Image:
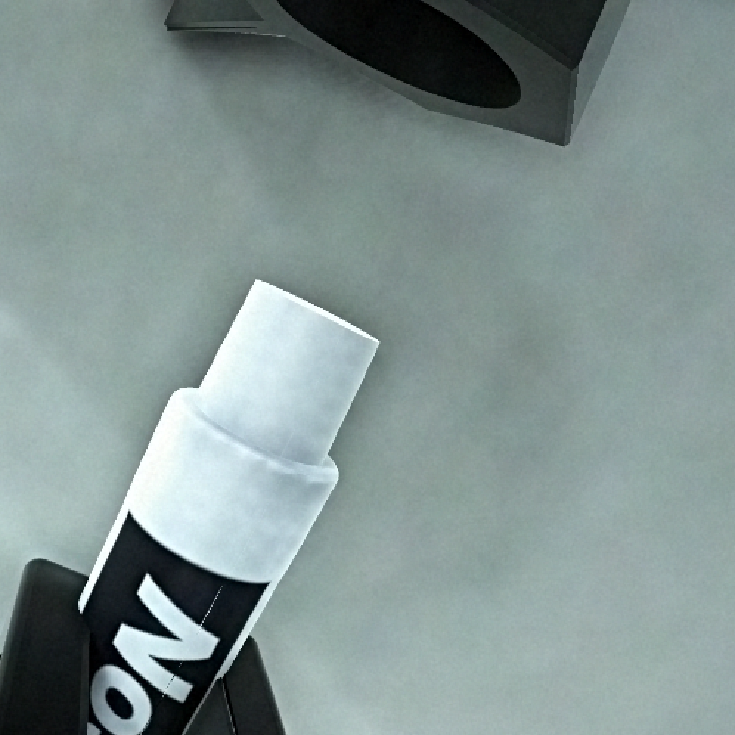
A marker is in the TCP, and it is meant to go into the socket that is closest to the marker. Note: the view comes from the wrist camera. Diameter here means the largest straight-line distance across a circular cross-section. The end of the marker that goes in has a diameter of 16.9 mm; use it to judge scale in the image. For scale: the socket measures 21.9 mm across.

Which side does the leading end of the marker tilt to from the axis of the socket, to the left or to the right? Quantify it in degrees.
0 degrees
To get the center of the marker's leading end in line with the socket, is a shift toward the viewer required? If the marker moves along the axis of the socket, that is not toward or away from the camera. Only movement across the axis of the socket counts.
yes
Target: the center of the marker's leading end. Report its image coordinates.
(318, 310)
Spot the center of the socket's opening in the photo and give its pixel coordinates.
(395, 41)
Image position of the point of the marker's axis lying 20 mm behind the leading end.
(221, 502)
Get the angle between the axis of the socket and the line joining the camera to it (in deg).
71
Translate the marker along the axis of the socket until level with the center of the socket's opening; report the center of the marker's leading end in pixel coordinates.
(433, 72)
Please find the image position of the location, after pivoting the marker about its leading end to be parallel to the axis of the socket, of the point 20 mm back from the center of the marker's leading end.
(222, 502)
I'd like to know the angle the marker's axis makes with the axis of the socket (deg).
0
